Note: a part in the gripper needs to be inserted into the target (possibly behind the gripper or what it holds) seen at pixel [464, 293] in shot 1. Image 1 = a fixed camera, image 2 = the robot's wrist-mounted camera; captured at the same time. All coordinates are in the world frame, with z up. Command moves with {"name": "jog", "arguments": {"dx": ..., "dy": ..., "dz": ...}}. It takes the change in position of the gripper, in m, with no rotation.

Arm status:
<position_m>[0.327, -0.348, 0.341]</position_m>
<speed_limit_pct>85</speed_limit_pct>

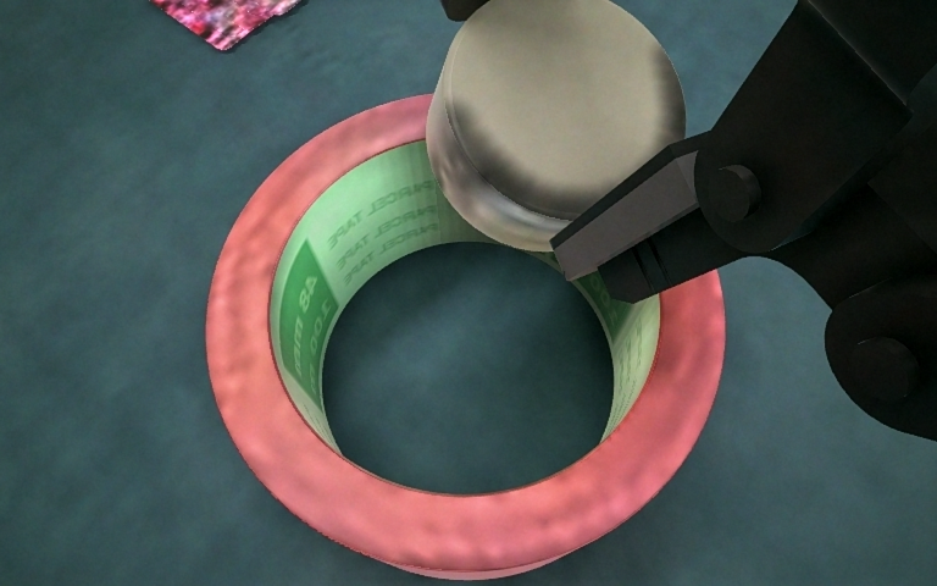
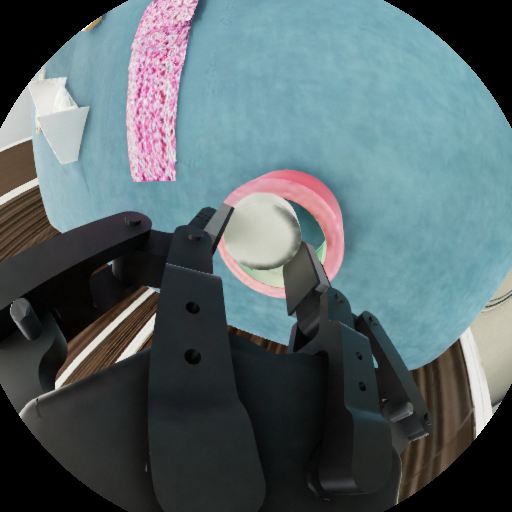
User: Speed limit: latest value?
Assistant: 85%
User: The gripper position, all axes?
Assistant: [0.327, -0.348, 0.341]
